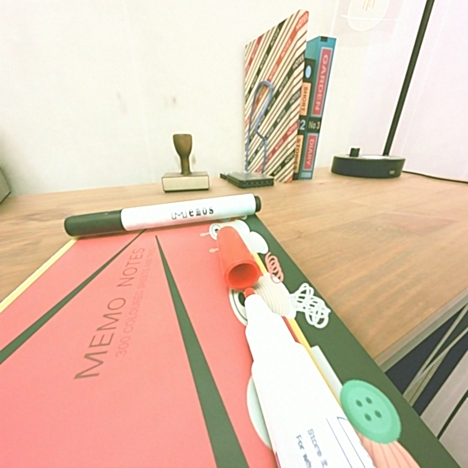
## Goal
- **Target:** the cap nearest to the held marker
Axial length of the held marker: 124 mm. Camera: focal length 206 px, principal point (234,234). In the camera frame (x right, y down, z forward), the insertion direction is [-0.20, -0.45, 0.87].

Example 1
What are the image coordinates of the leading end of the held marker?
(248,291)
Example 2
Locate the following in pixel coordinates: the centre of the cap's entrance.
(242,275)
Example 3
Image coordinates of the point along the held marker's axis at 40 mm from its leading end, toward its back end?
(300,412)
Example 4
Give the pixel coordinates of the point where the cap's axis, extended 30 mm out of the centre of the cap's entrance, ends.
(269,345)
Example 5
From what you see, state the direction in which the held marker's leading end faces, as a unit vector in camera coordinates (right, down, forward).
[-0.21, -0.39, 0.90]
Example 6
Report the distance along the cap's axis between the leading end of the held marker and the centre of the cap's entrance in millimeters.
5.1 mm
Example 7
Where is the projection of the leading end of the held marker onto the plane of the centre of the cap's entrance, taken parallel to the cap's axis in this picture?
(245,282)
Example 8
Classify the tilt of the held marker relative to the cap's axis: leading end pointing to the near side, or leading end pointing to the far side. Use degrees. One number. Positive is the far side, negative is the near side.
3
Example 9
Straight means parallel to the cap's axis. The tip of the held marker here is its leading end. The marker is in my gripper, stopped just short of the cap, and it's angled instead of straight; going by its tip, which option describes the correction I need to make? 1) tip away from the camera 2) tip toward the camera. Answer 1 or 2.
2
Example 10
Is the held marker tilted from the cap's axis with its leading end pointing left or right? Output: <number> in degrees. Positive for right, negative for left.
-1
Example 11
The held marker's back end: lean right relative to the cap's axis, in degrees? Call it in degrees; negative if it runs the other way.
1
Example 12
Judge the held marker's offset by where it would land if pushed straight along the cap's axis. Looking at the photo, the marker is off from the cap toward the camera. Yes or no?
No
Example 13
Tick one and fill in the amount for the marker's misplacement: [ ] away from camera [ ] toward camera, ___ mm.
Away from camera, 3.8 mm
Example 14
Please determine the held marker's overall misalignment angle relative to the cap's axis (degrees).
4°
